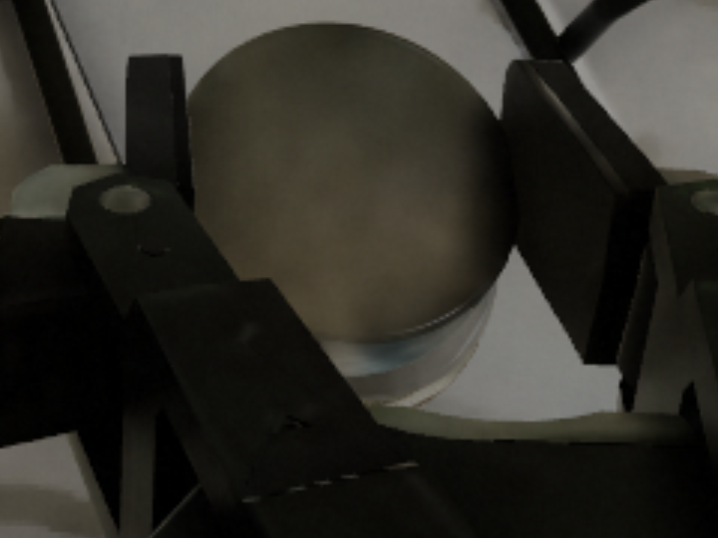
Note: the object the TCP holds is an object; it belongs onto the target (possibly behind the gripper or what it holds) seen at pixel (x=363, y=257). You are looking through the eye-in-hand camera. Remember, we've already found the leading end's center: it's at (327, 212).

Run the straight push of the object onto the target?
No. Swing the object's top 4° left and 12° toward the bottom of the picture, pivoting on its leading end. Move the object 6.1 mm right and 4.0 mm toward the bottom of the picture. Then slide it straight on.
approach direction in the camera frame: [0.02, 0.36, 0.93]
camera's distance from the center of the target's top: 19.0 cm
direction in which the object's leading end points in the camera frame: [-0.05, 0.54, 0.84]
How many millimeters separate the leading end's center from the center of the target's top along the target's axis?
Unclear when looking along the axis: probably 6 to 26 mm. A side view would settle it.
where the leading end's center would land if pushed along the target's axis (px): (318, 229)
